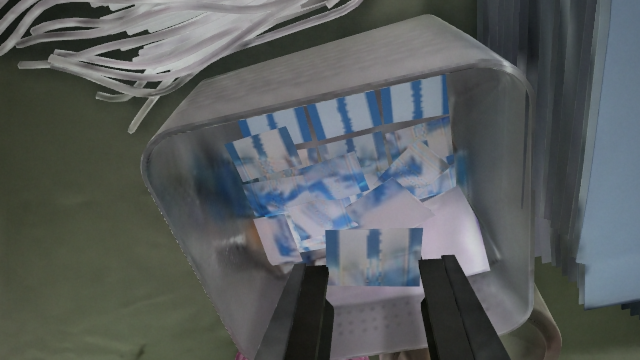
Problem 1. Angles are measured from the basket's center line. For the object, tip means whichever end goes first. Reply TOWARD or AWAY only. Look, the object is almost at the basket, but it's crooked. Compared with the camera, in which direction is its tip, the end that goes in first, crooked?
AWAY

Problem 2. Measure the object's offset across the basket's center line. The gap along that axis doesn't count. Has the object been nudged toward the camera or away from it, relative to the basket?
Toward it

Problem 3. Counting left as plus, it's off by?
-5 mm
